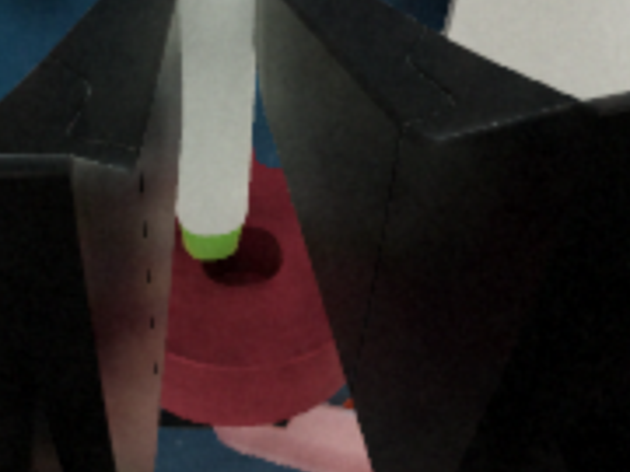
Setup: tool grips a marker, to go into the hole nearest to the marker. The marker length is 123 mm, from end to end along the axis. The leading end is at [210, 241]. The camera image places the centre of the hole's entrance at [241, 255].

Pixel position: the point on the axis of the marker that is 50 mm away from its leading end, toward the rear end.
[213, 27]

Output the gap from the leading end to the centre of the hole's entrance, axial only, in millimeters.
4.2 mm

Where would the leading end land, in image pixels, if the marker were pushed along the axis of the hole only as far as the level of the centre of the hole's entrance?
[210, 256]

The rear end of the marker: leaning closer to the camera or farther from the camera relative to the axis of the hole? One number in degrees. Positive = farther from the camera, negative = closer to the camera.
-8

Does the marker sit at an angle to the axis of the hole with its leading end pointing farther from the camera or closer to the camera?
Farther

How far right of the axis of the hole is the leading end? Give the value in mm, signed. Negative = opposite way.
-5.3

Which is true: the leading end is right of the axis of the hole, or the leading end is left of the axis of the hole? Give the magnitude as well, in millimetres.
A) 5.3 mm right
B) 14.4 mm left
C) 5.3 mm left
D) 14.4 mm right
C

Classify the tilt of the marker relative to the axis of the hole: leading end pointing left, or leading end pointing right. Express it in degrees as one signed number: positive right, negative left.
-1
